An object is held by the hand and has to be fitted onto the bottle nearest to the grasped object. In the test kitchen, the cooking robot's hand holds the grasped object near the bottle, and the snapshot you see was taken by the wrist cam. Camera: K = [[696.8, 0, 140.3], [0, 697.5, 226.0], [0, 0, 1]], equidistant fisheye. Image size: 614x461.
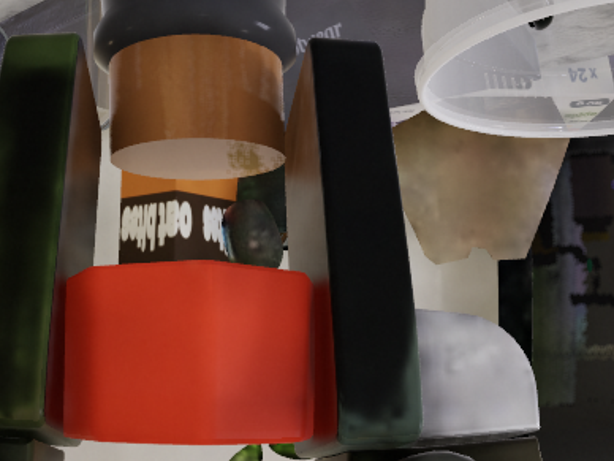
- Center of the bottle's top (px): x=197, y=161
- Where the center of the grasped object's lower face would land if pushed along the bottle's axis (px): x=189, y=130
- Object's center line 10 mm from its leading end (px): x=187, y=396
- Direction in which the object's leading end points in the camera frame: [0.02, -0.96, 0.27]
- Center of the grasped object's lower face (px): x=189, y=288

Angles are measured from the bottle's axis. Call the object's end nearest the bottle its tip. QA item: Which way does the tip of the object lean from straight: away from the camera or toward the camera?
The tip leans 7° away from the camera.

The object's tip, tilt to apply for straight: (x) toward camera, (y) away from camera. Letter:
x
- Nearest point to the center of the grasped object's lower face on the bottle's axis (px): x=197, y=294

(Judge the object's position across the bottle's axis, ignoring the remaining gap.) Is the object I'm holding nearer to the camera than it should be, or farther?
It's nearer than it should be.
